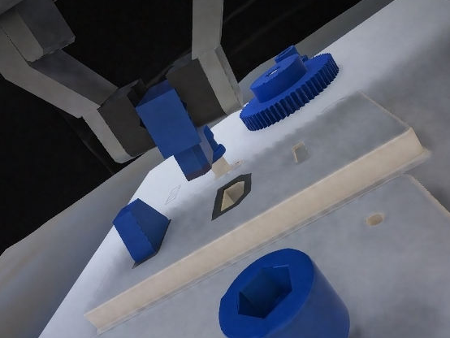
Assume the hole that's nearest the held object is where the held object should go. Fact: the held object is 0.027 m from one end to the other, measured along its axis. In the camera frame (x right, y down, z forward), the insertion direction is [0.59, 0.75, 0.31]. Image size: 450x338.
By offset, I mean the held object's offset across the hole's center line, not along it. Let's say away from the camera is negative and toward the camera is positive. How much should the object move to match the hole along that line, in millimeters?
-5.5 mm
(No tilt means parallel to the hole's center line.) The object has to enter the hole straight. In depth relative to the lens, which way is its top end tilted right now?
Toward the lens
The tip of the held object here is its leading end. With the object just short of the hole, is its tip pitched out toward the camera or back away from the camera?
Back away from the camera
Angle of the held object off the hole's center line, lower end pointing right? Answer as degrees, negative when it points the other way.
-9
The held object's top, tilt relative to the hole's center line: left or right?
Right
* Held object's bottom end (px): (201, 164)
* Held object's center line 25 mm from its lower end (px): (162, 94)
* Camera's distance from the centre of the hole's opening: 12.4 cm
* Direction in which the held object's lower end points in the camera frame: [0.43, 0.78, 0.46]
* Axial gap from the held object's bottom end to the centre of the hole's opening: 16.0 mm
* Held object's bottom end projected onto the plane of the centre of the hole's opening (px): (230, 201)
